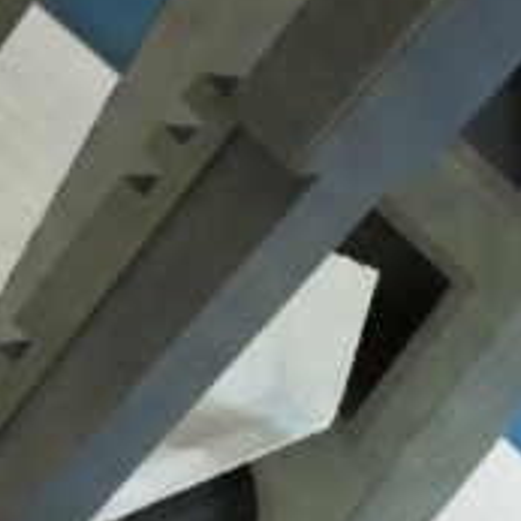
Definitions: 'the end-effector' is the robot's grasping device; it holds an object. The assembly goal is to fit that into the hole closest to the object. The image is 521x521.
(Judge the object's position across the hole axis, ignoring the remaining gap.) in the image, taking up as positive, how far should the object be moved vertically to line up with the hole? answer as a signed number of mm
+1.5 mm

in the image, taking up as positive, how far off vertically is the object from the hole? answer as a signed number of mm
-1.5 mm

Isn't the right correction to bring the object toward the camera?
Yes

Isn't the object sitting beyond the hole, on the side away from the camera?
Yes

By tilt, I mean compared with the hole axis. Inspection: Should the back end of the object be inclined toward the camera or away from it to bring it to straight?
The back end should be inclined 7° away from the camera.

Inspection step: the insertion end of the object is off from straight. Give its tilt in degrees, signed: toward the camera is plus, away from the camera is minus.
-7°

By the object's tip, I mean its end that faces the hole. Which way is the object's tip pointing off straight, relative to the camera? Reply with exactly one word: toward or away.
away

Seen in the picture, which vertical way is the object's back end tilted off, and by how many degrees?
Up, 3°

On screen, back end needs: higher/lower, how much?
Lower, 3°

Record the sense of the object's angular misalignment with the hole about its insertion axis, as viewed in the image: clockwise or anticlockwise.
anticlockwise

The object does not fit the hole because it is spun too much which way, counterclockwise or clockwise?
counterclockwise
